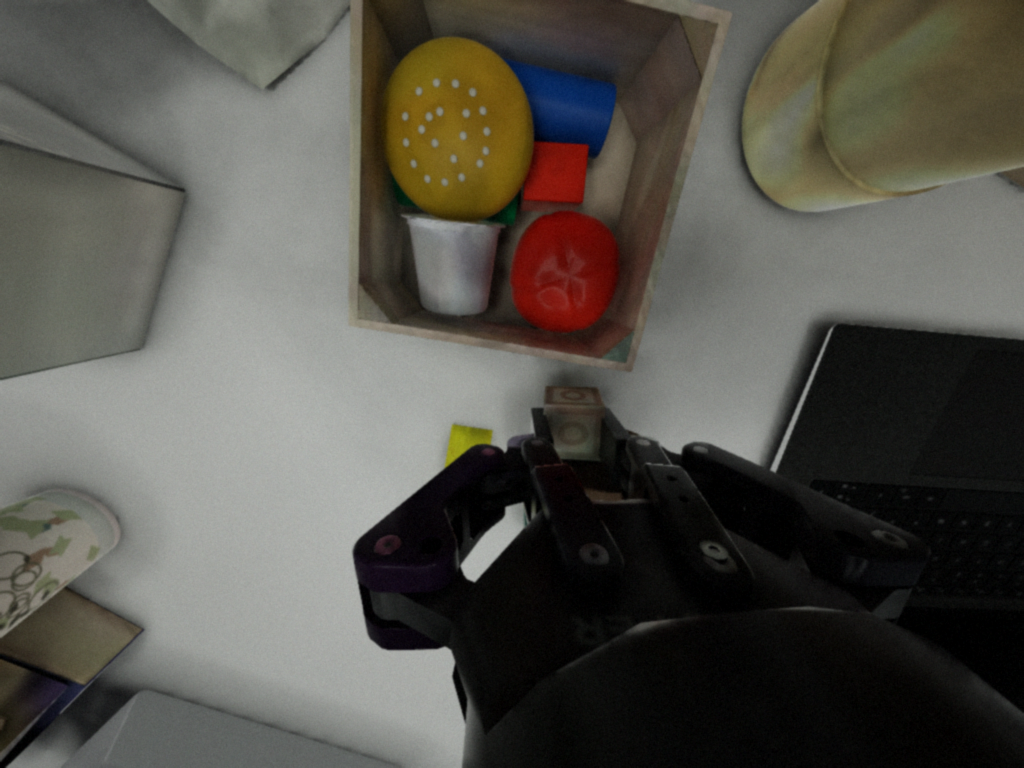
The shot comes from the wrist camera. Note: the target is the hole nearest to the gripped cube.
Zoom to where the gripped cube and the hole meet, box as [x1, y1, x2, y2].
[450, 310, 680, 540]
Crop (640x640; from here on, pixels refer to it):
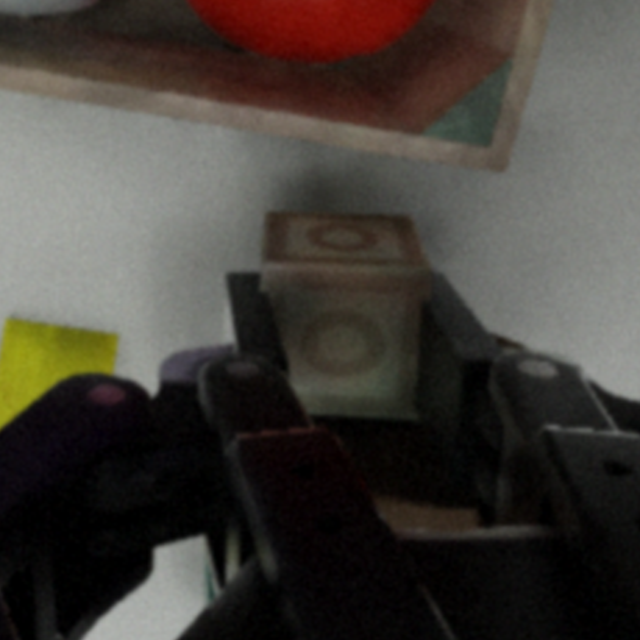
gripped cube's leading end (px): (334, 377)
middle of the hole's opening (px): (409, 391)
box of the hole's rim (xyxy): [320, 353, 515, 434]
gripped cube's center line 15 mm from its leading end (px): (338, 307)
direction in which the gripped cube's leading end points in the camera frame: [0.01, 0.95, 0.32]
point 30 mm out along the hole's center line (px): (422, 246)
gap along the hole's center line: 2.4 mm
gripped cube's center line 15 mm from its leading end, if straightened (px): (338, 307)
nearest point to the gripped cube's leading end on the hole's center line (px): (410, 380)
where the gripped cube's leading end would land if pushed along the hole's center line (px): (333, 388)

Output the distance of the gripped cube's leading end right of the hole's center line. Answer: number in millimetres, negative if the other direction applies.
-14.4

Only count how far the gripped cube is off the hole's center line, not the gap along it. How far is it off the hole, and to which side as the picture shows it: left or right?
14.4 mm to the left

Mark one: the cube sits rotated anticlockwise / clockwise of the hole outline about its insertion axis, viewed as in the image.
clockwise

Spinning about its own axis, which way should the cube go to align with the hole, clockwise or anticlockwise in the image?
It should go anticlockwise.

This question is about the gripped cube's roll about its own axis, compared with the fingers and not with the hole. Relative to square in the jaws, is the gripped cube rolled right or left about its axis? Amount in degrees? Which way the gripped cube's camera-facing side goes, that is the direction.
7 degrees left

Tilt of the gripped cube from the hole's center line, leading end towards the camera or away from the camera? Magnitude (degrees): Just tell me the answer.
0 degrees

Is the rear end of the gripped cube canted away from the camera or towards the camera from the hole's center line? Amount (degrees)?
0 degrees
